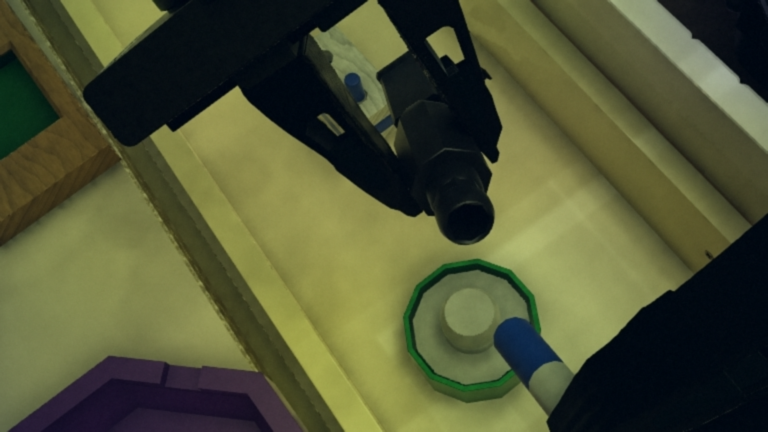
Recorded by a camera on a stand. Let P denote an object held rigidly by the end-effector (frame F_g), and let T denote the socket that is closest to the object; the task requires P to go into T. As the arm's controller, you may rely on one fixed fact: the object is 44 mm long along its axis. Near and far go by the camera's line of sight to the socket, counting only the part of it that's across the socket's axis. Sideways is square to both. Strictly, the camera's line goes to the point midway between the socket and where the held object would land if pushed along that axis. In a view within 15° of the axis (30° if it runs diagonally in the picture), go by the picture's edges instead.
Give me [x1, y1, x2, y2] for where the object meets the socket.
[390, 152, 670, 432]
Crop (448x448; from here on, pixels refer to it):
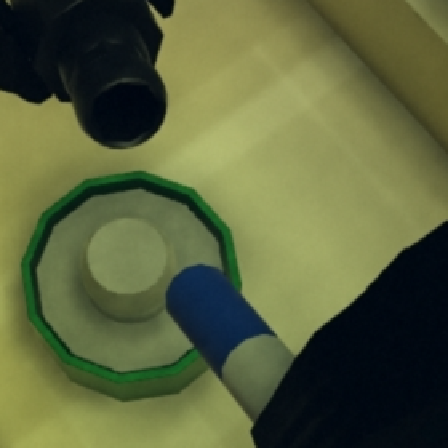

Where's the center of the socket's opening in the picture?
(125, 114)

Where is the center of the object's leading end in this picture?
(192, 289)

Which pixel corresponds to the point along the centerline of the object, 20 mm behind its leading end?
(267, 380)

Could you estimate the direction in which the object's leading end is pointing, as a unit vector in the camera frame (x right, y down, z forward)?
[-0.32, -0.43, 0.85]

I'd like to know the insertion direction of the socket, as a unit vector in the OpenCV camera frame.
[-0.15, -0.53, 0.84]

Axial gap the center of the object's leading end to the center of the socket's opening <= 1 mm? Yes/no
no

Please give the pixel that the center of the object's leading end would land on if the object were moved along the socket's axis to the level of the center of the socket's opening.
(129, 142)

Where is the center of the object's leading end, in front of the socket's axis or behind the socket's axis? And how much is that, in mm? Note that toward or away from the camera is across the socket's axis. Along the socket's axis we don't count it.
behind, 4.9 mm

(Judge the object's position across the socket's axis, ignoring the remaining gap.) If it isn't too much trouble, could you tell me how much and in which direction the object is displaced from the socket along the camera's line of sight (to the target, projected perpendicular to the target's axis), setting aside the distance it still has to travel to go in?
4.9 mm away from the camera

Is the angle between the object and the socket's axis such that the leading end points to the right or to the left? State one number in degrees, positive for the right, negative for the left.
-11

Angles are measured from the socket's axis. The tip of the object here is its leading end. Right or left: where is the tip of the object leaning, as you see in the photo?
left

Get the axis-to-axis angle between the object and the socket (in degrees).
11°
